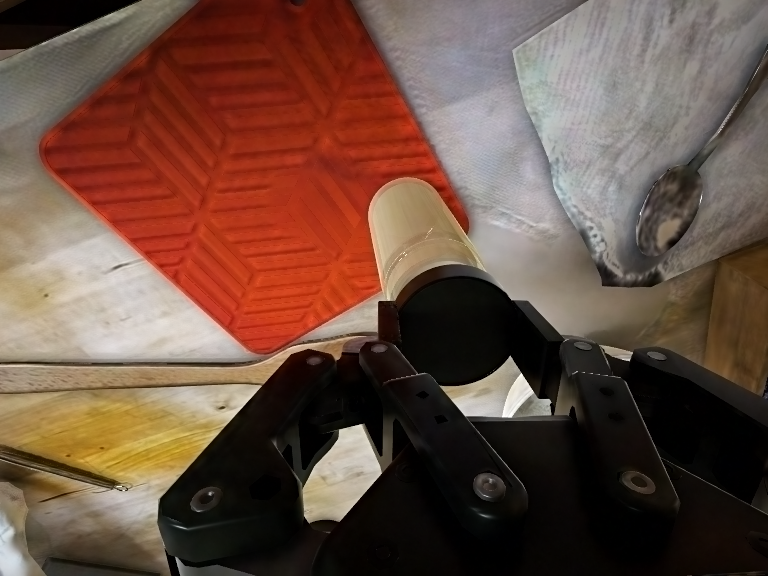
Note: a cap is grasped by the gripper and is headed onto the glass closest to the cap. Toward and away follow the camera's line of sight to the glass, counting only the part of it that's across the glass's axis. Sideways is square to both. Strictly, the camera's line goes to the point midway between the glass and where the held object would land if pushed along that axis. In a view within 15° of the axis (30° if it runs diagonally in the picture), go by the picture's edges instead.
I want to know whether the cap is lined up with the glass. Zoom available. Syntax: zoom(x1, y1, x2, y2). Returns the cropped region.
zoom(360, 240, 540, 420)
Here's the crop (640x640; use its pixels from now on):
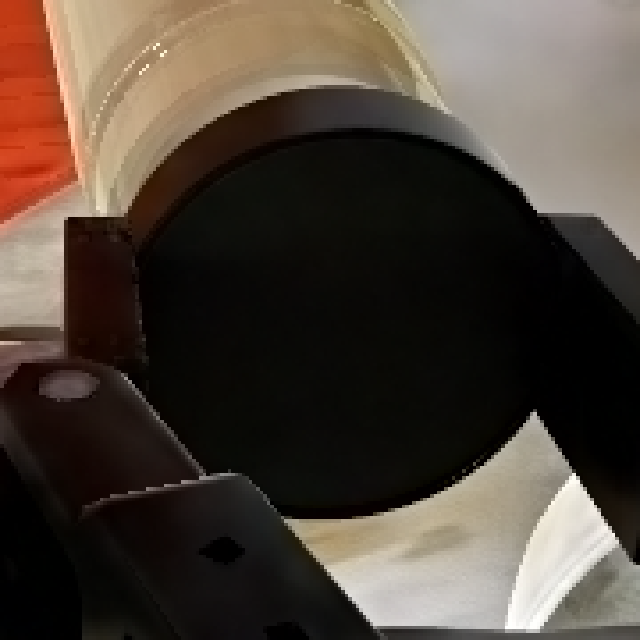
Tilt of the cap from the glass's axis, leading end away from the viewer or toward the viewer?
away
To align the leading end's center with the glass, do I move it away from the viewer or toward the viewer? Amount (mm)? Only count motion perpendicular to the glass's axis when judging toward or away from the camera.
toward, 3.7 mm
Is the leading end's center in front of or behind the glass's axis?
behind
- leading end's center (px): [321, 284]
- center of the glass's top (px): [289, 217]
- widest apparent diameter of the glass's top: 376 px
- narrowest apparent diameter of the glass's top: 299 px
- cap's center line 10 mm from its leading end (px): [337, 328]
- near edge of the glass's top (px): [227, 67]
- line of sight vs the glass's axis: 36°
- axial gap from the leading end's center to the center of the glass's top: 9.3 mm
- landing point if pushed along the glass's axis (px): [302, 239]
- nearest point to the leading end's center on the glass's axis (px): [308, 262]
